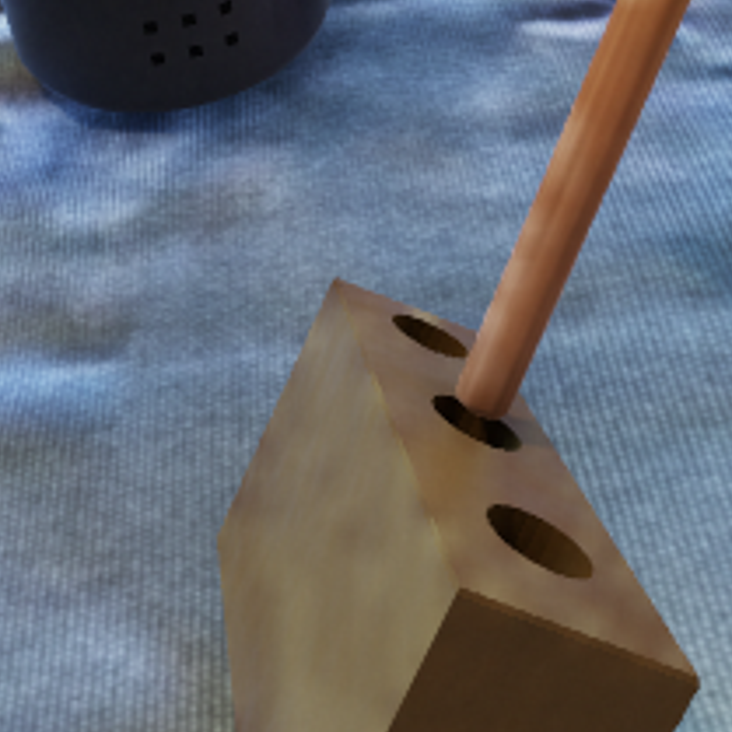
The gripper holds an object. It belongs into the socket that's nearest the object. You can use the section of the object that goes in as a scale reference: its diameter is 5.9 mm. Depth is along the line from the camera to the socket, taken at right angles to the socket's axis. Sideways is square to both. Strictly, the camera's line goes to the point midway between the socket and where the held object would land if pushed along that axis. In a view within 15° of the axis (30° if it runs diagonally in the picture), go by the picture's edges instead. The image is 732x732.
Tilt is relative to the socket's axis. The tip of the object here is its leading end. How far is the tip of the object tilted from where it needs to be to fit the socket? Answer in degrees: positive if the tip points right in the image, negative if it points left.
+3°
